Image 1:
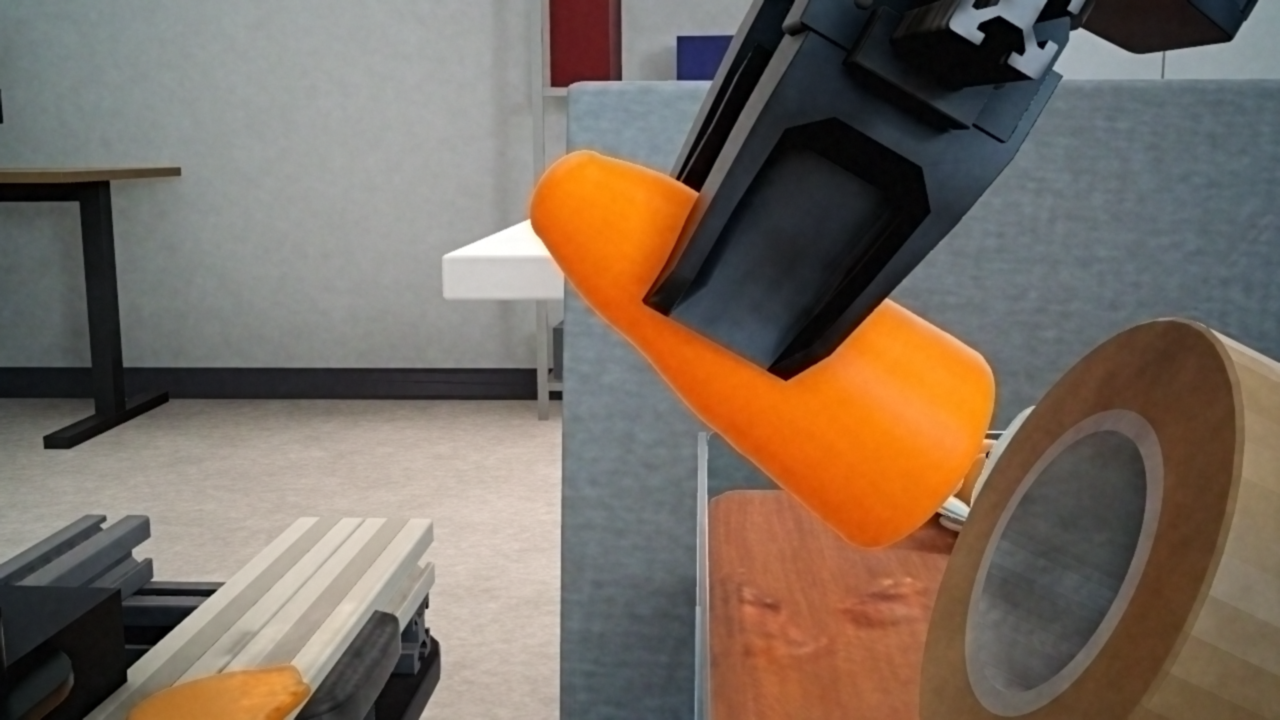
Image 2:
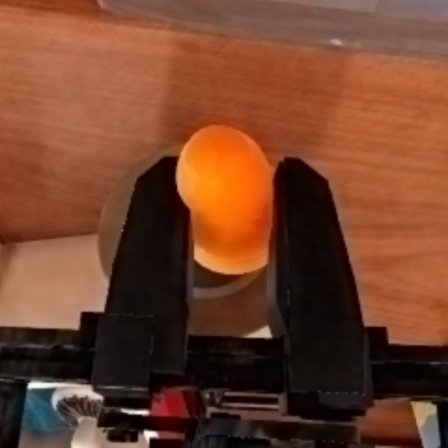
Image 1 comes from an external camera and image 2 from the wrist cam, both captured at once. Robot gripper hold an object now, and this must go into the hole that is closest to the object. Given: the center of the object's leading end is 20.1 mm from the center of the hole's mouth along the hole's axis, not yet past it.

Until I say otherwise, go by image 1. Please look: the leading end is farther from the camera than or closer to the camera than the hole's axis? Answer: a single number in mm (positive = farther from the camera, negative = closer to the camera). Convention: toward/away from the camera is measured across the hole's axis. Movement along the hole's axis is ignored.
8
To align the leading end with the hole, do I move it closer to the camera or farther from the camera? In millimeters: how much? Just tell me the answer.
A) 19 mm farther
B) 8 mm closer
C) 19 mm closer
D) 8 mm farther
B
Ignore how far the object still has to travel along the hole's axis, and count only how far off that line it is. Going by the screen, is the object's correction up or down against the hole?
The correction is down on the screen.
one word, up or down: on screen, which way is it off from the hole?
up
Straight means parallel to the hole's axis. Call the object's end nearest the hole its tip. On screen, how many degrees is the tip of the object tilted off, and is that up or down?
6.7°, down
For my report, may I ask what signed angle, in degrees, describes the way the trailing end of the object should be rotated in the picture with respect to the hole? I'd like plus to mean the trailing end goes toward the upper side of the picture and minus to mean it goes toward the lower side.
-6.7°
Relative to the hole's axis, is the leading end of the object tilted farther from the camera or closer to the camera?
Farther
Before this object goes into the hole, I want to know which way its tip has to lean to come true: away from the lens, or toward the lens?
Toward the lens
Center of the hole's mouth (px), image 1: [1055, 556]
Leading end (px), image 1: [918, 450]
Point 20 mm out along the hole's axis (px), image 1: [919, 492]
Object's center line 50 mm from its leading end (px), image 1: [611, 251]
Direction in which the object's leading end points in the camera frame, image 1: [0.82, 0.51, 0.26]
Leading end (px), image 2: [235, 222]
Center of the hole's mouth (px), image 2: [205, 233]
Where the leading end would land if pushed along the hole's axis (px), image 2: [230, 246]
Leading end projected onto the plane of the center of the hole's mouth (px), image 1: [1048, 512]
